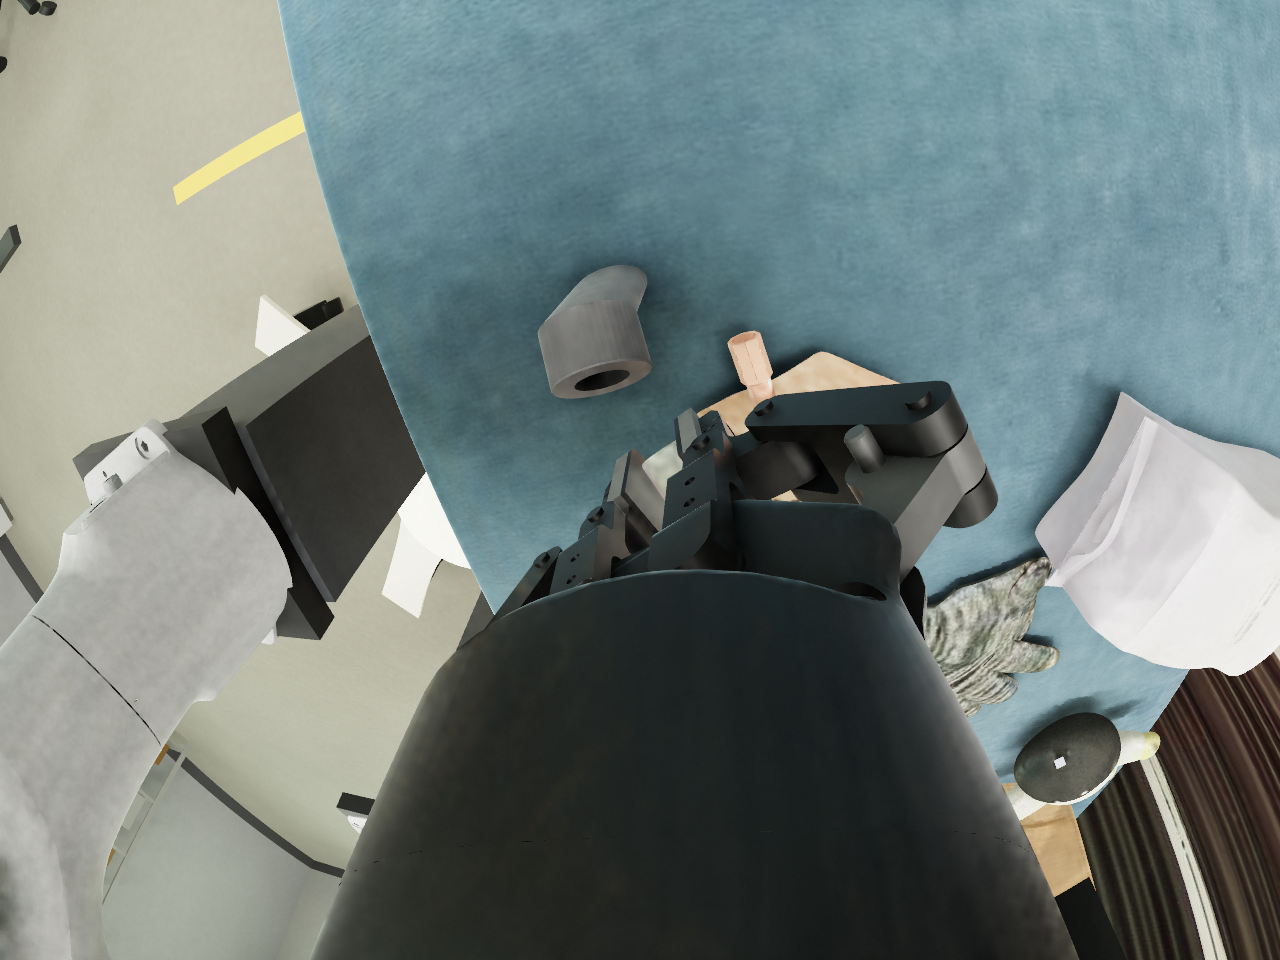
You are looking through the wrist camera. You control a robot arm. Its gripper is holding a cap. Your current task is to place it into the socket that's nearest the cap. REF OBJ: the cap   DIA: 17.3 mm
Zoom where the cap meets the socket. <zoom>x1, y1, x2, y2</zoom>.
<zoom>550, 300, 760, 510</zoom>
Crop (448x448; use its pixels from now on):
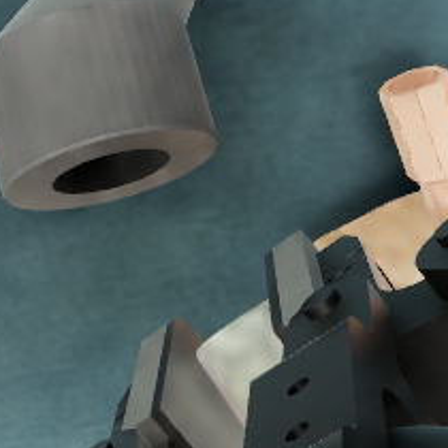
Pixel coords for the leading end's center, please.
(241, 320)
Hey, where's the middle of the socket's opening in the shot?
(111, 172)
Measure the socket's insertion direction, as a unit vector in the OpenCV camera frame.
[-0.26, -0.96, 0.09]
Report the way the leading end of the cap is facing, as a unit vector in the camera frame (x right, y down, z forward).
[-0.55, -0.83, 0.05]
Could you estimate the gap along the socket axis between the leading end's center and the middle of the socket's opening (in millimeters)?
26.1
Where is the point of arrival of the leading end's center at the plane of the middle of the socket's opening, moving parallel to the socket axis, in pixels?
(196, 159)
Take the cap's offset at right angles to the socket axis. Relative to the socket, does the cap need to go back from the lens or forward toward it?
Forward toward the lens, 5.6 mm.
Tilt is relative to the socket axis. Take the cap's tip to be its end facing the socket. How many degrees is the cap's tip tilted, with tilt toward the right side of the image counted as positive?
-19°
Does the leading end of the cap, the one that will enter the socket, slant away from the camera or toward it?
toward
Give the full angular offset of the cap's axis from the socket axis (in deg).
19
